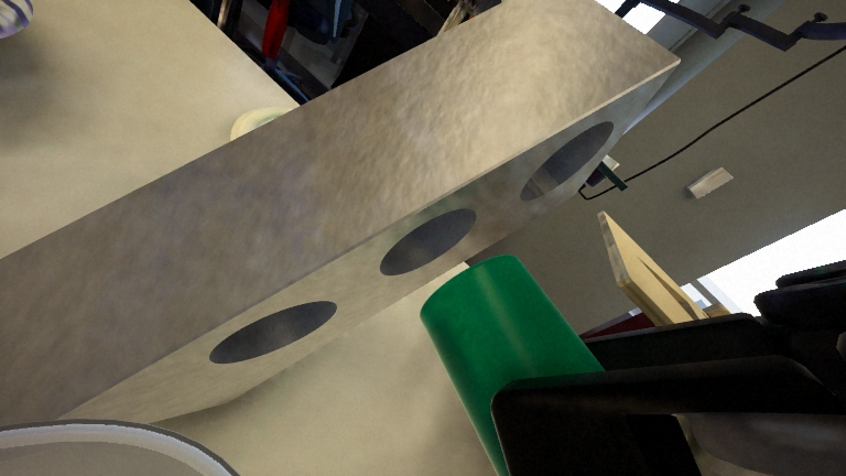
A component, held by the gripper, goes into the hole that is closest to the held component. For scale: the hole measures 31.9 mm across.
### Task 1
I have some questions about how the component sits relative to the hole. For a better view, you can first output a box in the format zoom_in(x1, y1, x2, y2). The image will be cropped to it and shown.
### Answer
zoom_in(310, 140, 560, 390)
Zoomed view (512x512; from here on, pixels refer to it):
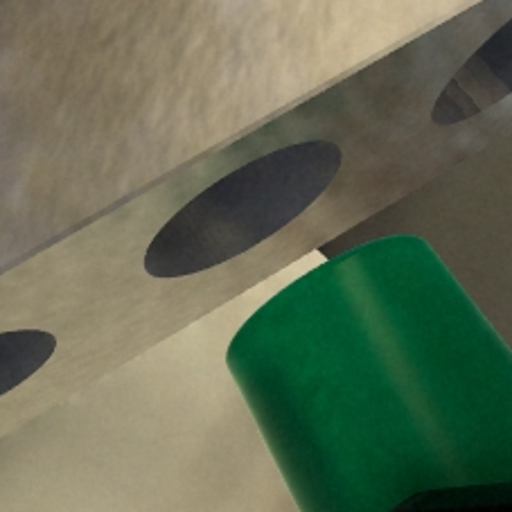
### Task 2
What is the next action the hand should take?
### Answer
Tilt the component's rear end 8° away from the viewer, pivoting on its leading end. Move the component 0.3 cm to the left and 0.2 cm away from the viewer. Then push it straight in.
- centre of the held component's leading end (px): (325, 302)
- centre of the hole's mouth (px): (246, 215)
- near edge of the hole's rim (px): (220, 178)
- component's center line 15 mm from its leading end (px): (393, 410)
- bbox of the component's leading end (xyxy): [221, 230, 423, 365]
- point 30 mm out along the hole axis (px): (369, 410)
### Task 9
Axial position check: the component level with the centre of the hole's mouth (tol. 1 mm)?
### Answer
no
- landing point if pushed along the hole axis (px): (259, 202)
